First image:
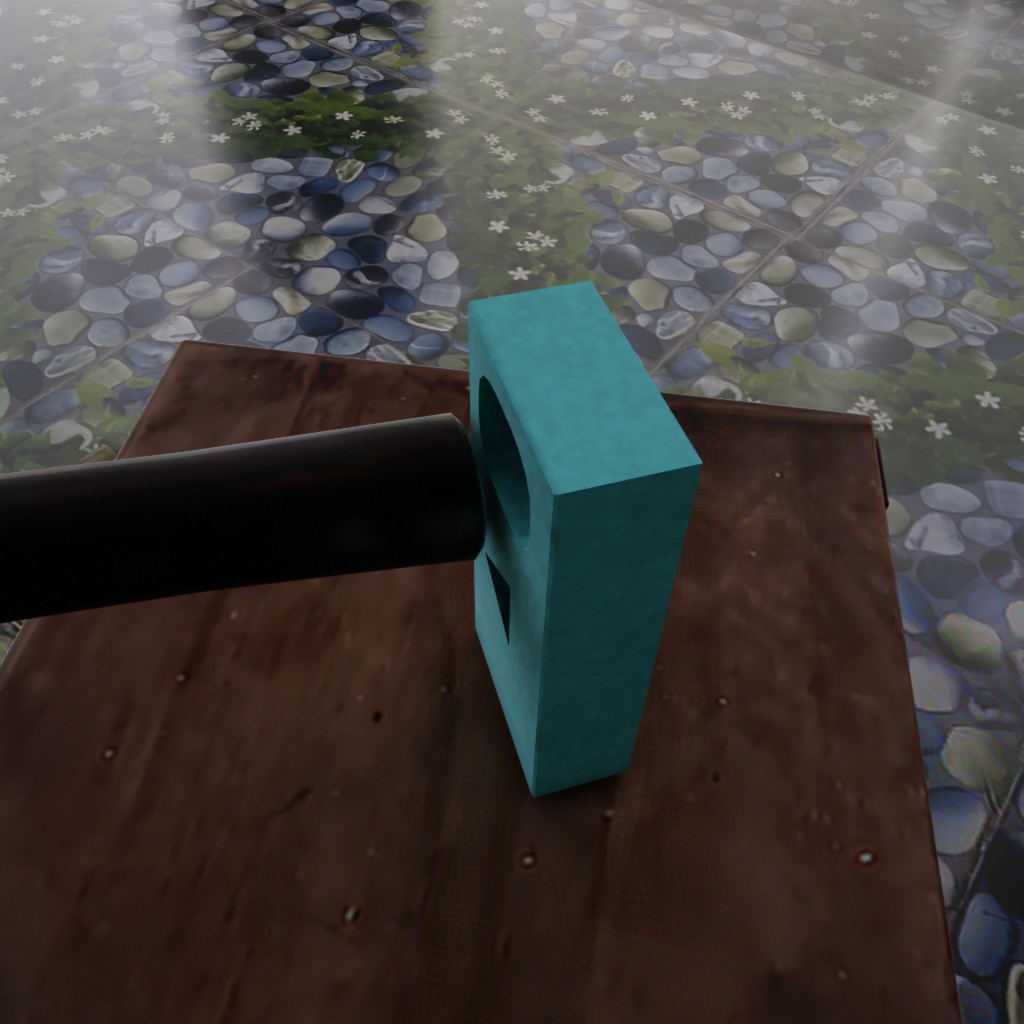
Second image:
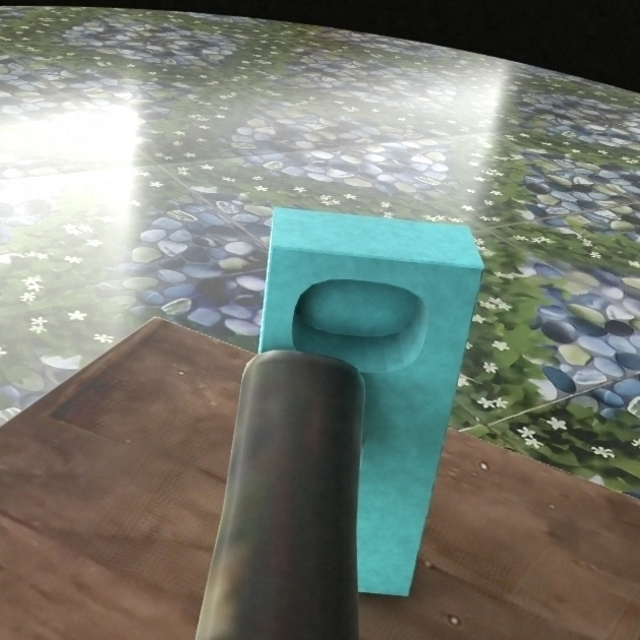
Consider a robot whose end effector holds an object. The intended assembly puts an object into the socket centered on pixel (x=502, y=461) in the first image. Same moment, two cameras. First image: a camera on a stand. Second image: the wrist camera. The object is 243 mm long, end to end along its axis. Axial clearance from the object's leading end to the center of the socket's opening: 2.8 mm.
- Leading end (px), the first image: (471, 484)
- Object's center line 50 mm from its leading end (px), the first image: (204, 520)
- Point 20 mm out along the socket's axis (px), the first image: (389, 485)
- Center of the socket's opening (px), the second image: (359, 327)
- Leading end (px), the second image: (302, 389)
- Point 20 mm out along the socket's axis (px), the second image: (364, 373)
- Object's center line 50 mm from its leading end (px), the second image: (289, 523)
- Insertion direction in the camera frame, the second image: [0.03, -0.48, 0.88]
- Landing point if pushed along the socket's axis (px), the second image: (302, 382)
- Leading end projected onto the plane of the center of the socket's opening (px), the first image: (485, 481)
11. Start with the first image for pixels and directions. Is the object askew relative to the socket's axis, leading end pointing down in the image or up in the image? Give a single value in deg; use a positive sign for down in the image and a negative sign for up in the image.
4
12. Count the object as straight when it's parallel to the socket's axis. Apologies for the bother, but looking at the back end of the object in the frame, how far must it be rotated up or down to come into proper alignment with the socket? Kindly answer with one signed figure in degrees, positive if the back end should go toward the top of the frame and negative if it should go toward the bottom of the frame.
-4°
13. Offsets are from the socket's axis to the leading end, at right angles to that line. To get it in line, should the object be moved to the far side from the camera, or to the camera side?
To the camera side, 19.8 mm.
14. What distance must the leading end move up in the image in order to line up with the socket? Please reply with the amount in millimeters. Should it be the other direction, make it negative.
2.9
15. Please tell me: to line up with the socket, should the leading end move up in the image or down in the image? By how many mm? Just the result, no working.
Up, 2.9 mm
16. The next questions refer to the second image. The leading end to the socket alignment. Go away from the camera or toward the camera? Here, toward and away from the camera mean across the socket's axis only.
Toward
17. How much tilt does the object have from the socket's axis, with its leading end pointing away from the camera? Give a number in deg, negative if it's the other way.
3
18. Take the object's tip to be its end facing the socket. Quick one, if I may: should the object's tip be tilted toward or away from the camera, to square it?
Toward
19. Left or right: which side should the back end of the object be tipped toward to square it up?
Right
